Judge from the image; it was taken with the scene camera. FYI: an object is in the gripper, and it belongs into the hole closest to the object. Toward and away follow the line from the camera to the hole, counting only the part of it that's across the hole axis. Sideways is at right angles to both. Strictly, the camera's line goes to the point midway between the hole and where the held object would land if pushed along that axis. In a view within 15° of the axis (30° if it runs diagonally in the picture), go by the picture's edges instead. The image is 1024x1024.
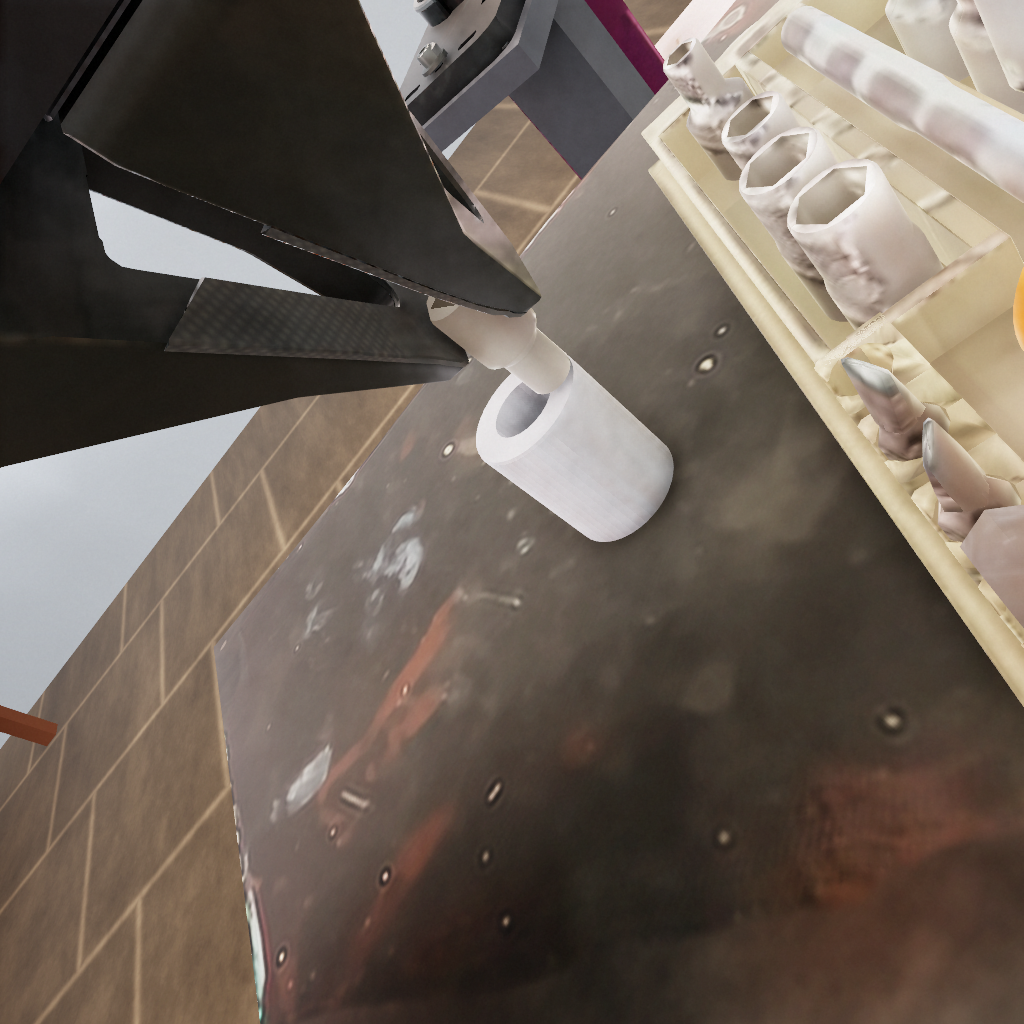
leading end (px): x=552, y=374
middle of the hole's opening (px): x=522, y=406
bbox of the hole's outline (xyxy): [495, 374, 550, 437]
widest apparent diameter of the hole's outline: 75 px
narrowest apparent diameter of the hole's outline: 37 px
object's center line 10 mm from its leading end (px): x=514, y=342
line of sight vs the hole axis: 60°

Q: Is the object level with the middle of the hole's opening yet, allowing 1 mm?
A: yes
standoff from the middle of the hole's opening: 0.4 mm
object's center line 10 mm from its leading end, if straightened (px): x=513, y=339

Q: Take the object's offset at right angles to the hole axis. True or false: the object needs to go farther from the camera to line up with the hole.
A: True

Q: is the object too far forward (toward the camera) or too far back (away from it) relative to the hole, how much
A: too far forward, 1.7 mm

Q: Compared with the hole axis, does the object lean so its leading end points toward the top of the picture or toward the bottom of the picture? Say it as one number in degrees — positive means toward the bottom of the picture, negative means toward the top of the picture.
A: -2

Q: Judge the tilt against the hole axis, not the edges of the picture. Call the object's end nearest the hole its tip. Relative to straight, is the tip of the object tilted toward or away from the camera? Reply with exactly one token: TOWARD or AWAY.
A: AWAY

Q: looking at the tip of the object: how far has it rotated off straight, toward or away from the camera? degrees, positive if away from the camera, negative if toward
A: +6°
